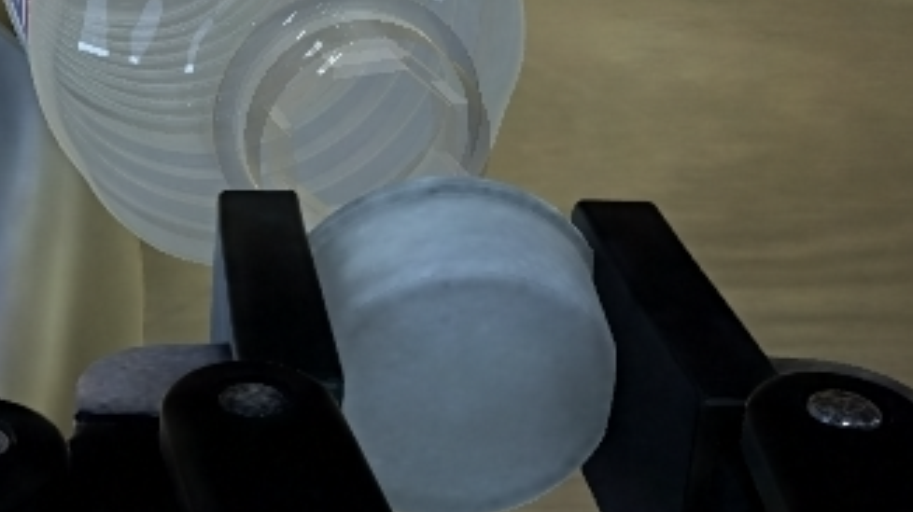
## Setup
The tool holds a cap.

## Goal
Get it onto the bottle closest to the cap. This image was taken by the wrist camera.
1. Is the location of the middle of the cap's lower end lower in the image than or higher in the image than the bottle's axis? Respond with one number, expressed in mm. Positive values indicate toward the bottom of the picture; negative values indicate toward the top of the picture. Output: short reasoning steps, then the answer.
Leading end at (435, 314), bottle at (376, 153)
Gap along the axis ≈ 36.6 mm
Pushed straight on, it lands at (330, 176)
Its miss has a component of 20.9 px toward the bottom of the picture
Scale that way ≈ 8.95 px/mm
Offset = 20.9 / 8.95 = 2.3 mm
So: 2.3
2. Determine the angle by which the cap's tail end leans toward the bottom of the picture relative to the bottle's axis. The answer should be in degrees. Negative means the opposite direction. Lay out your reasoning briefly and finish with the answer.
Leading end at (435, 314)
10 mm back along its center line: (455, 386)
If it were straight, that would be at (472, 363)
The difference has a component of 24.6 px toward the bottom of the picture
At about 11.17 px/mm, that's 24.6 / 11.17 = 2.2 mm
Its tail end leans asin(2.2 / 10) = 13° that way, so its leading end points toward the top of the picture
So: 13
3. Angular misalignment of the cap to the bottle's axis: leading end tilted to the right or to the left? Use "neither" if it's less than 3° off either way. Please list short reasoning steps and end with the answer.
Leading end at (435, 314)
10 mm back along its center line: (455, 386)
If it were straight, that would be at (472, 363)
The difference has a component of 15.1 px to the left
At about 11.77 px/mm, that's 15.1 / 11.77 = 1.3 mm
Its tail end leans asin(1.3 / 10) = 7° that way, so its leading end points to the right
So: right
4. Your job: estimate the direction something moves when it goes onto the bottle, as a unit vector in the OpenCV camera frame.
[-0.13, -0.26, 0.96]
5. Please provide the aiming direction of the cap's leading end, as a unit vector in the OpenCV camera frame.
[0.00, -0.47, 0.88]
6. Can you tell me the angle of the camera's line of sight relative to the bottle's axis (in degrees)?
25°
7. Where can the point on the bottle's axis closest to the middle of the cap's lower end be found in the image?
(492, 286)
